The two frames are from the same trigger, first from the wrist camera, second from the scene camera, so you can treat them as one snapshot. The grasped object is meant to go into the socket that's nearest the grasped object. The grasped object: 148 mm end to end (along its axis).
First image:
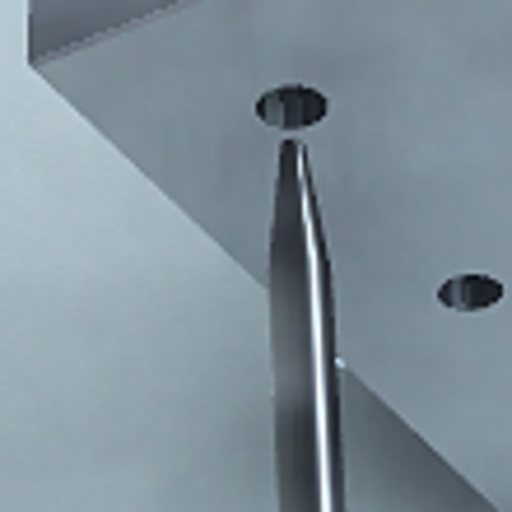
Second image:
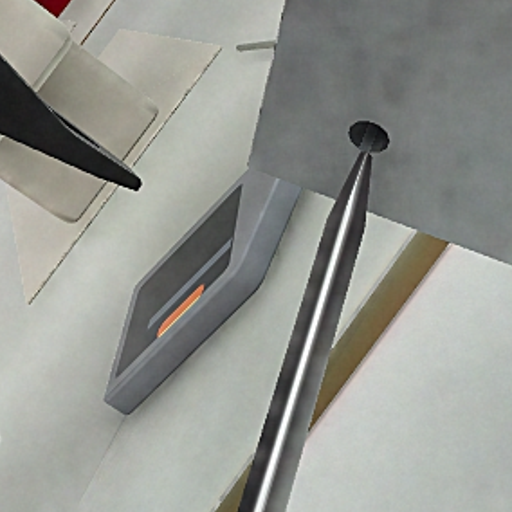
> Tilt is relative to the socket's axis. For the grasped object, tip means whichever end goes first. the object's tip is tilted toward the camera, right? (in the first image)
yes
